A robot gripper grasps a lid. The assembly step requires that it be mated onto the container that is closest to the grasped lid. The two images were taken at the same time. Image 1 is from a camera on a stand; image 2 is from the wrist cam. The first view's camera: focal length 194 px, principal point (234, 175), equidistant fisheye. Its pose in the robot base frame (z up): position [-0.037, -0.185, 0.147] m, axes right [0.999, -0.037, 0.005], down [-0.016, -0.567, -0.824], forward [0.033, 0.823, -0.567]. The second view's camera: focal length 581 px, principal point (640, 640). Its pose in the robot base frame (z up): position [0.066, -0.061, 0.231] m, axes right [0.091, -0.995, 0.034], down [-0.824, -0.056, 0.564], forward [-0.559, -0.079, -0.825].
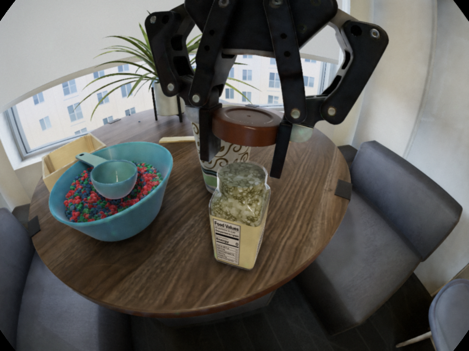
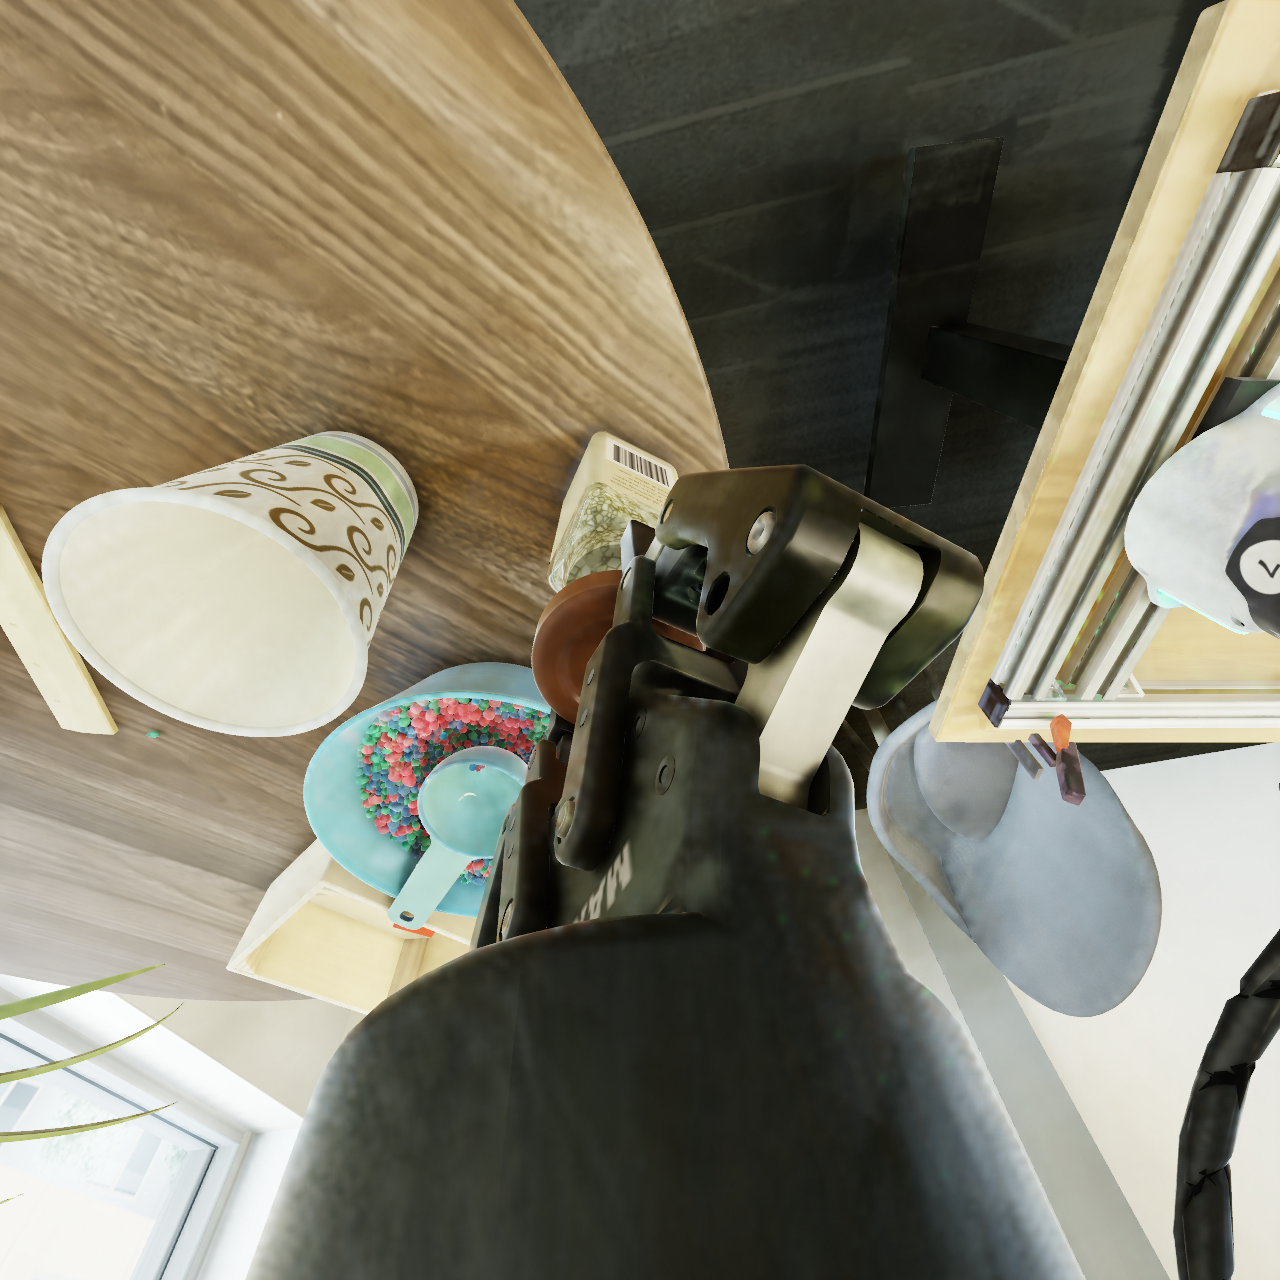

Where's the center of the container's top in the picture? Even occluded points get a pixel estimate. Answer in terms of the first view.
(242, 172)
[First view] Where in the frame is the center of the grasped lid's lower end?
(246, 131)
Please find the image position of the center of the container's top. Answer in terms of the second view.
(618, 595)
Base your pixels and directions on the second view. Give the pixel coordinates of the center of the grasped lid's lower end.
(617, 645)
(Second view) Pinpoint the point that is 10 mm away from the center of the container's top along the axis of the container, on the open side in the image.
(618, 611)
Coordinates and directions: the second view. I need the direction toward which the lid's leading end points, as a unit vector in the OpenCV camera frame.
[-0.06, -0.50, 0.87]
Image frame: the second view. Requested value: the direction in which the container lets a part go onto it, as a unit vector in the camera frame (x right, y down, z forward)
[-0.03, -0.56, 0.83]
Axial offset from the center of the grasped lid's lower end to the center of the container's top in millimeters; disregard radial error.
31.1 mm
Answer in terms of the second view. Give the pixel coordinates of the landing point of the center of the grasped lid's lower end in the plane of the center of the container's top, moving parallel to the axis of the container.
(617, 589)
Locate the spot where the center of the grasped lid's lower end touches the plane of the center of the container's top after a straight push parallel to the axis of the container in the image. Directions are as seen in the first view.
(245, 171)
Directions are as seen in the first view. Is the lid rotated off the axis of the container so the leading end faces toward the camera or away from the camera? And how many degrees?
Away, 1 degree
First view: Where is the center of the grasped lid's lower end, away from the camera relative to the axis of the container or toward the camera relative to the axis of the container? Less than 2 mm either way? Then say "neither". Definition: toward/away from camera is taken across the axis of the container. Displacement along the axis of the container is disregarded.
neither
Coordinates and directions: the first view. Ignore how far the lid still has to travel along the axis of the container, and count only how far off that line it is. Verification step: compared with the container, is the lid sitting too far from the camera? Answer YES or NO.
YES
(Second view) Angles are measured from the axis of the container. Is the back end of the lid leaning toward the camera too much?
Yes
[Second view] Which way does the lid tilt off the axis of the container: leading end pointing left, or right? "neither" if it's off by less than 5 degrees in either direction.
neither
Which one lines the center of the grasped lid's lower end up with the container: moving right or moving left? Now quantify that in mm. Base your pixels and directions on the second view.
Right, 0.4 mm
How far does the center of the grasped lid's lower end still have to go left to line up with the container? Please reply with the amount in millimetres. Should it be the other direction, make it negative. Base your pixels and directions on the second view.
-0.4
